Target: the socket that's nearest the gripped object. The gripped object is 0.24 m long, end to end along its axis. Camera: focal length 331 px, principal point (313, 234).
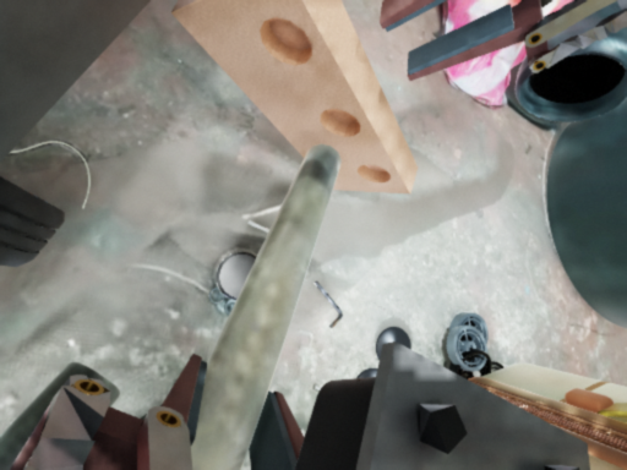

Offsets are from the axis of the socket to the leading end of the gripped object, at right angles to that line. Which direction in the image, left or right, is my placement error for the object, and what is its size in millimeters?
Left, 2.2 mm
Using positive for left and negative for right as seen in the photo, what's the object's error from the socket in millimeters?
+2.2 mm
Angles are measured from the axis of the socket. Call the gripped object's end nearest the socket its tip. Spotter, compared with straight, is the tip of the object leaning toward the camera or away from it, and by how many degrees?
Away from the camera, 27°
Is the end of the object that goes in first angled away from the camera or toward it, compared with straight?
away
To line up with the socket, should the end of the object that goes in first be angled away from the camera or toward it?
toward
